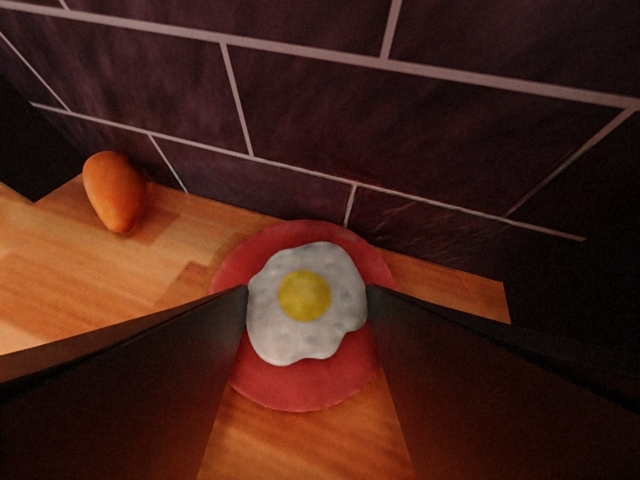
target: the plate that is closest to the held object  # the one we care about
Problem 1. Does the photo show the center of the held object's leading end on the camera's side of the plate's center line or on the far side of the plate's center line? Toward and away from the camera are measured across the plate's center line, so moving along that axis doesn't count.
camera's side

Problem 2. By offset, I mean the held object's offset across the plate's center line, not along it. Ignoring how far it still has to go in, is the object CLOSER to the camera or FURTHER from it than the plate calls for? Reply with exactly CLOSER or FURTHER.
CLOSER

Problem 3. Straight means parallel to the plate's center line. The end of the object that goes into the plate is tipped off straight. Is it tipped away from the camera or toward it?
away

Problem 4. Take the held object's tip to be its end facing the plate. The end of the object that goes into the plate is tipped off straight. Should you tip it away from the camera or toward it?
toward

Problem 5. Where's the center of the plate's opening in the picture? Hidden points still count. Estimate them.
(306, 292)

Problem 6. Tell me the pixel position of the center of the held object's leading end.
(306, 296)

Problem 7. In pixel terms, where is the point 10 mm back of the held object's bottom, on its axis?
(305, 292)

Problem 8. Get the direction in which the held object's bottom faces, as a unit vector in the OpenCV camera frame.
[-0.05, 0.43, 0.90]

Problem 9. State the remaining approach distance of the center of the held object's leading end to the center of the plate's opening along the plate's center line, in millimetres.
4.6 mm

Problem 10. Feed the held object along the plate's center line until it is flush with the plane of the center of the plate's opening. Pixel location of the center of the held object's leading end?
(306, 300)
